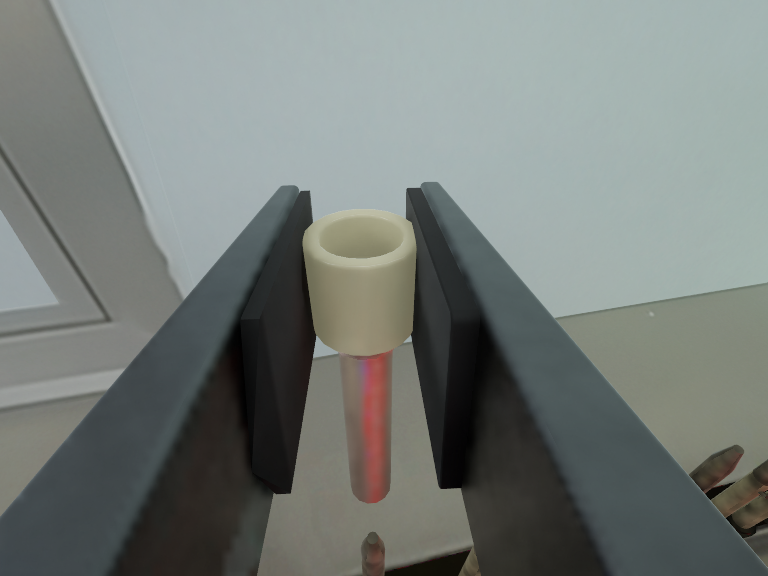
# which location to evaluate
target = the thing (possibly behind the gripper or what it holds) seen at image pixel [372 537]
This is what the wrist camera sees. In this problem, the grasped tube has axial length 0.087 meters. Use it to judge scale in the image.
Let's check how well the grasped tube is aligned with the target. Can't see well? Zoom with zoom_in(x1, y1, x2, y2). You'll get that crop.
zoom_in(270, 390, 450, 570)
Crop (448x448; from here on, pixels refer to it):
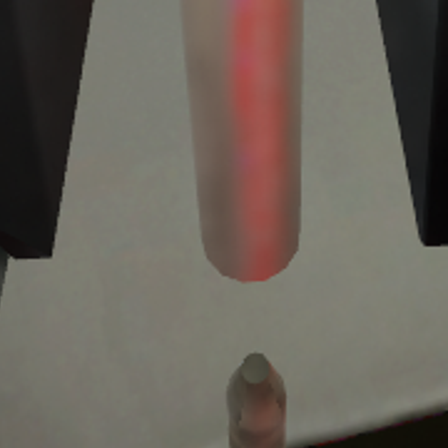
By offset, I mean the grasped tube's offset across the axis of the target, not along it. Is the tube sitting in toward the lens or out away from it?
out
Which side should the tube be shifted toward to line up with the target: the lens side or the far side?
the lens side
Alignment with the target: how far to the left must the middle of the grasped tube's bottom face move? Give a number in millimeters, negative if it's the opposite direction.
0
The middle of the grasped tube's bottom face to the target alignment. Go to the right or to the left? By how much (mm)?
0 mm
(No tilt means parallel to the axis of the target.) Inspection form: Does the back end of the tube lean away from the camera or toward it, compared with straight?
The back end leans 6° away from the camera.
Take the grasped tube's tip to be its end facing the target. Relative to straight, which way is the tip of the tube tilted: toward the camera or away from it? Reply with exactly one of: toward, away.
toward
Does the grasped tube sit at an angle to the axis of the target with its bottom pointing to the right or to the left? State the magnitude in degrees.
0°
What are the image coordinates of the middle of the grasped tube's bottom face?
(250, 232)
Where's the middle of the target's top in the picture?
(255, 367)
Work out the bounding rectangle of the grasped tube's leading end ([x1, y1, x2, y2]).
[201, 187, 300, 281]
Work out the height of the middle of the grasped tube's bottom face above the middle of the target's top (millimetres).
34
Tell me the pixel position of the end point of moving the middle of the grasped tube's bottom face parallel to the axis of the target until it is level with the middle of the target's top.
(253, 331)
